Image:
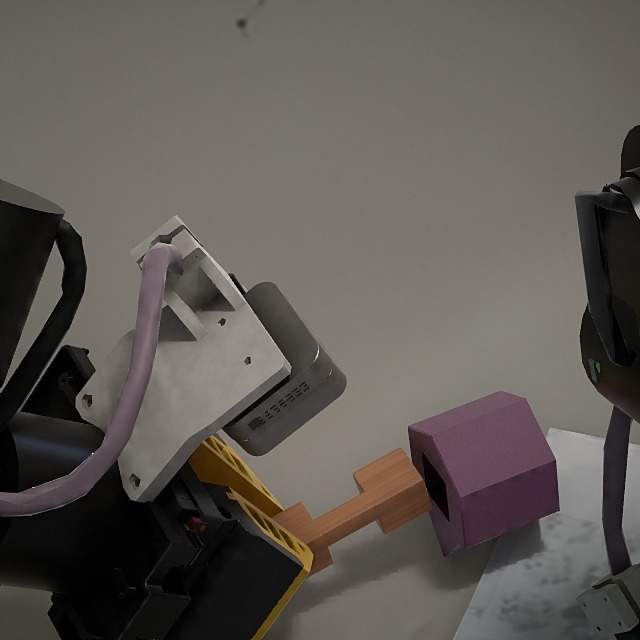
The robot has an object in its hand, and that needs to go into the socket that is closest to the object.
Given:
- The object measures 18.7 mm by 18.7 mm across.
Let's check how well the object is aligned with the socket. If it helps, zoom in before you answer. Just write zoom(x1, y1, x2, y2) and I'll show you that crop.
zoom(250, 300, 520, 570)
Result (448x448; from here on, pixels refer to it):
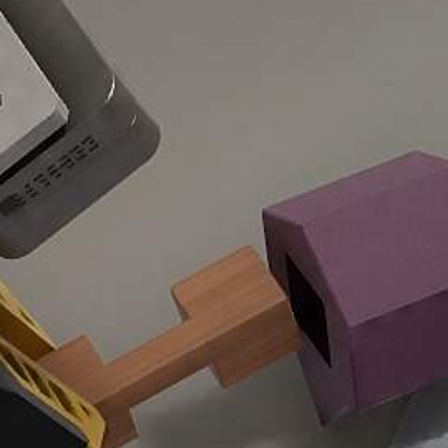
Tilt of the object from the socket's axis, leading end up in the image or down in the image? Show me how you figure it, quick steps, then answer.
Leading end at (277, 294)
30 mm back along its center line: (158, 359)
If it were straight, that would be at (153, 342)
The difference has a component of 17.9 px down in the image
At about 4.59 px/mm, that's 17.9 / 4.59 = 3.9 mm
Its rear end leans asin(3.9 / 30) = 7° that way, so its leading end points up in the image
Answer: Up
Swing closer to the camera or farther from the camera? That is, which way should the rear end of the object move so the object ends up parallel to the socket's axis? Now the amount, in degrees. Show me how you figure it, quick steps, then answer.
If it were straight, the object would be seen about 75° from end-on
It's seen about 83° from end-on
Its rear end leans 83 - 75 = 8° farther from the camera, so its leading end points closer to the camera
Answer: Closer, 8°
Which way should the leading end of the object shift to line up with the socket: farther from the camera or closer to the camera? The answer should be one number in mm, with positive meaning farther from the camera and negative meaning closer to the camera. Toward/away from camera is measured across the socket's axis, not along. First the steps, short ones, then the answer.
Leading end at (277, 294), socket at (308, 310)
Gap along the axis ≈ 4.6 mm
Pushed straight in, it lands at (296, 286)
Its miss has a component of 2.3 px farther from the camera
Scale that way ≈ 1.2 px/mm
Offset = 2.3 / 1.2 = 1.9 mm
Answer: -1.9
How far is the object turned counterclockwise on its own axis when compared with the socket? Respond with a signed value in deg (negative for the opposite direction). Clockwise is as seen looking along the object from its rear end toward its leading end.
-6
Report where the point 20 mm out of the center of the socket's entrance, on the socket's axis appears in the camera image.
(225, 342)
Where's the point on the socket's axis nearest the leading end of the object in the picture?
(289, 317)
